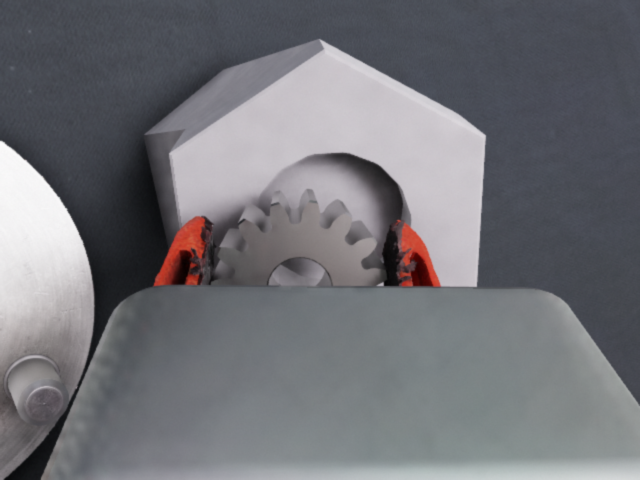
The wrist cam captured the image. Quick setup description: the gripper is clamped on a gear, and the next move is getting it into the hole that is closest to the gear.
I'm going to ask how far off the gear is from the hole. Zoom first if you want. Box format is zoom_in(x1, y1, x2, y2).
zoom_in(130, 90, 470, 430)
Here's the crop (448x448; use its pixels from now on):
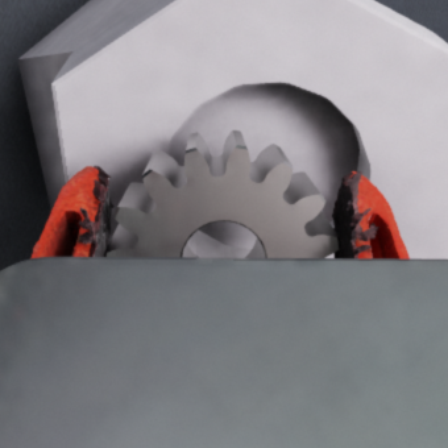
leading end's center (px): (221, 230)
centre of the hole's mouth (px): (266, 184)
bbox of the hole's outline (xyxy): [160, 82, 369, 277]
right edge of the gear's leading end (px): (322, 219)
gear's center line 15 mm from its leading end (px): (222, 248)
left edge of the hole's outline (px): (161, 195)
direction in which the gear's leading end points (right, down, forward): [-0.05, -0.19, 0.98]
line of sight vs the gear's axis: 13 deg
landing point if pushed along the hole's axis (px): (220, 216)
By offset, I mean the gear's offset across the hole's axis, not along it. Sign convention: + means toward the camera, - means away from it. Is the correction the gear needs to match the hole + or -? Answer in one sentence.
The correction is +.
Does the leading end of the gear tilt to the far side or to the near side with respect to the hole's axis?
far side
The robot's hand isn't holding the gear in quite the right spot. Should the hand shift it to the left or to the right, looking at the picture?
It should shift it to the right.
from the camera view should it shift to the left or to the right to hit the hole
to the right
